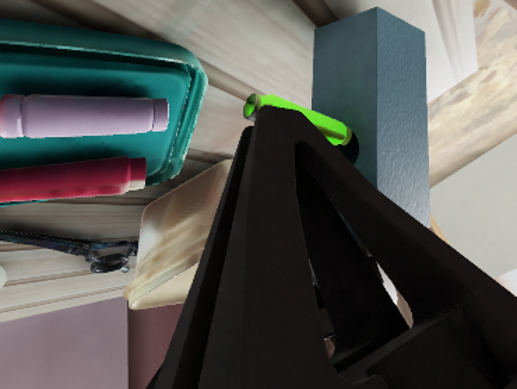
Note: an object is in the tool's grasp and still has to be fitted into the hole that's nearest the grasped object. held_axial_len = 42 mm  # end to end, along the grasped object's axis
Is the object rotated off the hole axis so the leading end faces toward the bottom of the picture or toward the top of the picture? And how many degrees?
12° down

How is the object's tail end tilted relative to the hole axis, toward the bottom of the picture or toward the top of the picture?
Up

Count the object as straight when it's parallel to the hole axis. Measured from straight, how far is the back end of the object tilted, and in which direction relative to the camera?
2°, away from the camera

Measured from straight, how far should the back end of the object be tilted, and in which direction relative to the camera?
2°, toward the camera

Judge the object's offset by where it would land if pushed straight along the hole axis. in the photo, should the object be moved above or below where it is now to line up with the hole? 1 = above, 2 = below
2

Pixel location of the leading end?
(345, 136)

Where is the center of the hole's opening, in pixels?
(344, 148)

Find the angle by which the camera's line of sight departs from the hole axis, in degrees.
43

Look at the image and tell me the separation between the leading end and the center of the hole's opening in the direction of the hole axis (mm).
1

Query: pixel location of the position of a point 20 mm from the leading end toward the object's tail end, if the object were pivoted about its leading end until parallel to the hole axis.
(306, 135)

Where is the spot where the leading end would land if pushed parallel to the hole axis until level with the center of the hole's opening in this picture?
(346, 136)
